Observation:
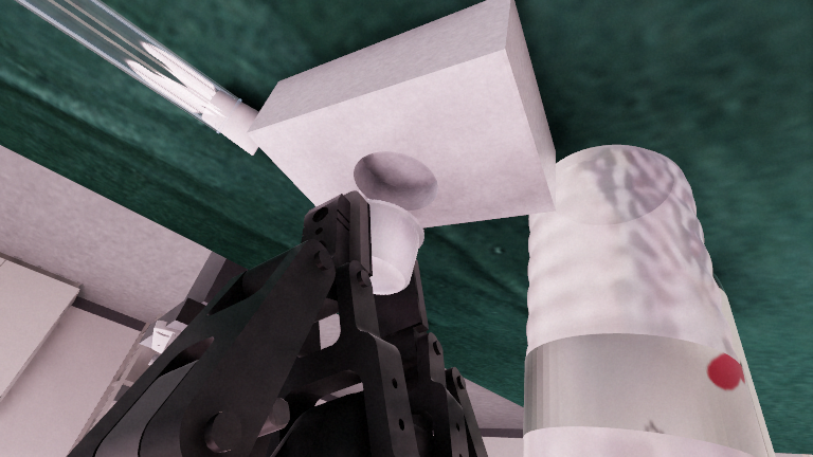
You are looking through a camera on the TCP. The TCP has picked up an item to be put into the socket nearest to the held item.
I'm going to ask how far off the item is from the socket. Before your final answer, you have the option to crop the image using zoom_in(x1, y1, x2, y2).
zoom_in(310, 110, 470, 270)
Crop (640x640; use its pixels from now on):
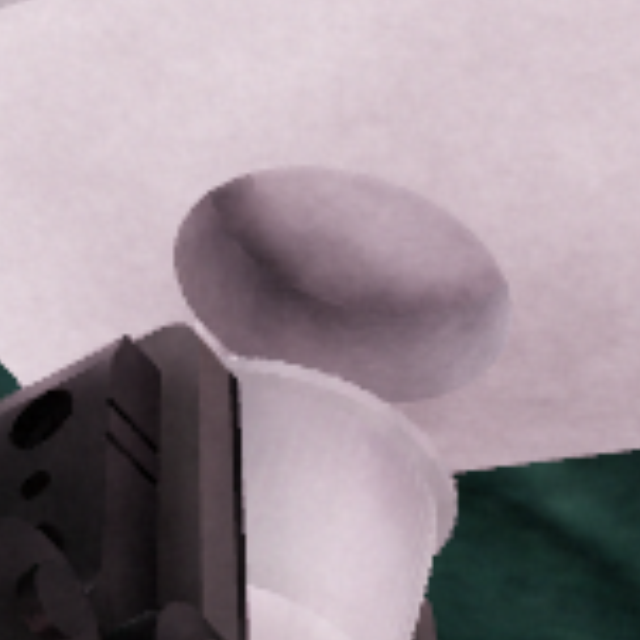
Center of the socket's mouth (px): (341, 294)
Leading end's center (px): (287, 473)
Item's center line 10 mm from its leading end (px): (261, 555)
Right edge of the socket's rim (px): (506, 343)
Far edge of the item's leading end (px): (261, 559)
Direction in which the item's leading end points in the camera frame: [0.21, -0.79, 0.58]
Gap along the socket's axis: 19.3 mm
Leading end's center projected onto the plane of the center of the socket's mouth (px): (329, 327)
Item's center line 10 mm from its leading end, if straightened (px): (262, 556)

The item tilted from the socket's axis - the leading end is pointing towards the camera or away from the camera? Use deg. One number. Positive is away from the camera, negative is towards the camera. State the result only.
+1

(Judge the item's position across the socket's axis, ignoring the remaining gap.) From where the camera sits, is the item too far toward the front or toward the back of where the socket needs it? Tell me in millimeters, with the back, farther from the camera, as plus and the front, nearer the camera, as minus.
+5.7 mm
